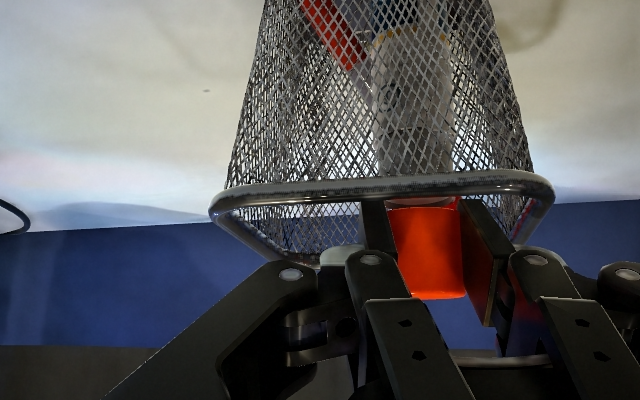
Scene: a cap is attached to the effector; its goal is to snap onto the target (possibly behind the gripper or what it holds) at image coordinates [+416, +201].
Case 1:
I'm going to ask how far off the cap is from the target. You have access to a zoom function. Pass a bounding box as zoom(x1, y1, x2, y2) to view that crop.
zoom(350, 160, 520, 330)
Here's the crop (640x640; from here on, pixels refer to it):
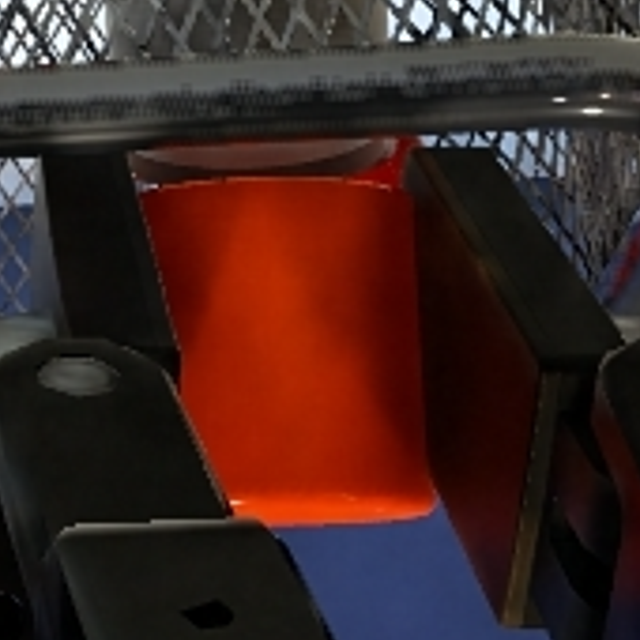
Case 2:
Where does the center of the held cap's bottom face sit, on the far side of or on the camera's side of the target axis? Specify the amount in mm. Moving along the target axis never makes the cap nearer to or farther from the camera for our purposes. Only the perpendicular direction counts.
far side, 1.7 mm
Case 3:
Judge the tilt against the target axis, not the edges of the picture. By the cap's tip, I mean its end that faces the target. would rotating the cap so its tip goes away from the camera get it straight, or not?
yes
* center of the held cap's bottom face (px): (252, 211)
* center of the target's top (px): (251, 155)
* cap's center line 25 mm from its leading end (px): (266, 514)
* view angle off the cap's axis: 79°
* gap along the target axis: 4.4 mm
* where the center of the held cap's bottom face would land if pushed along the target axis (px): (249, 161)
